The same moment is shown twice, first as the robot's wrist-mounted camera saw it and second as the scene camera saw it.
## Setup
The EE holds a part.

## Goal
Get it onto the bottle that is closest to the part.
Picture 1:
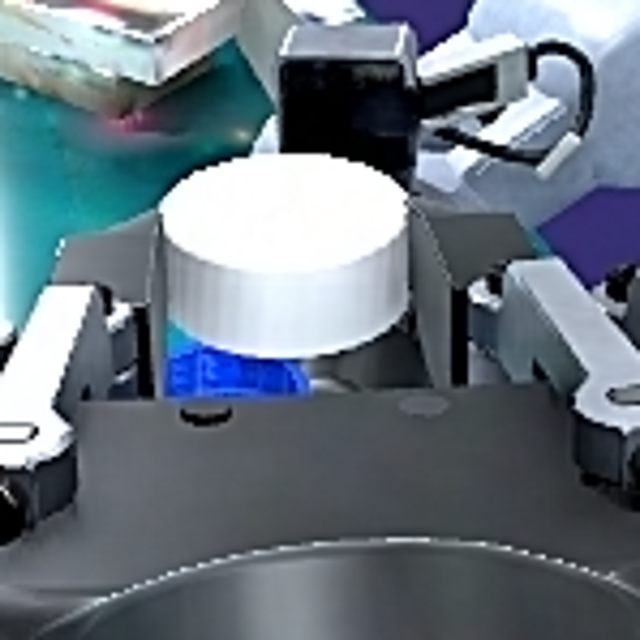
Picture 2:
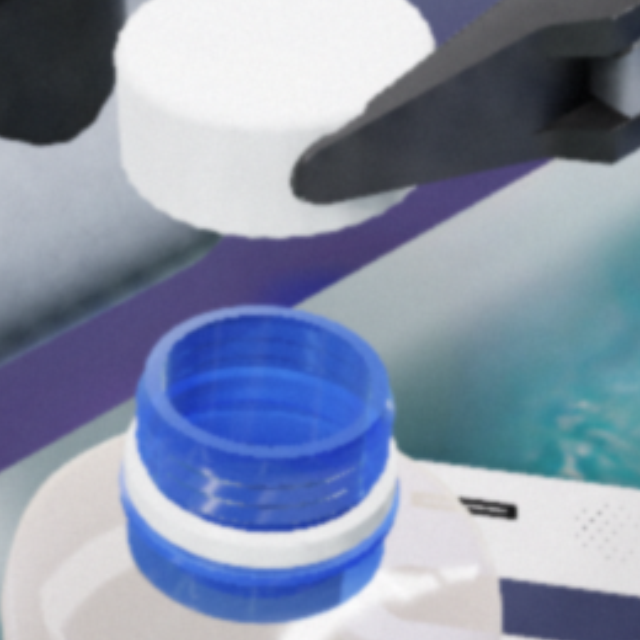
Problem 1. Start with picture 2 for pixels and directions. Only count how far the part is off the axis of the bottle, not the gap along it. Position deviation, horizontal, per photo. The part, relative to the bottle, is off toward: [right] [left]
Left
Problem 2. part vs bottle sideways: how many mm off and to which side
1.2 mm, left
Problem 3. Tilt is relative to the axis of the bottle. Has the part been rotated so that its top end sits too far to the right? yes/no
no
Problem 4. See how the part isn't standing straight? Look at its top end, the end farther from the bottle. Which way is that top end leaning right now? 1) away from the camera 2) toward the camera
2
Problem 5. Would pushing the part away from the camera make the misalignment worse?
Yes
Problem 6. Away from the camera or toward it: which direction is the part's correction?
Toward the camera.
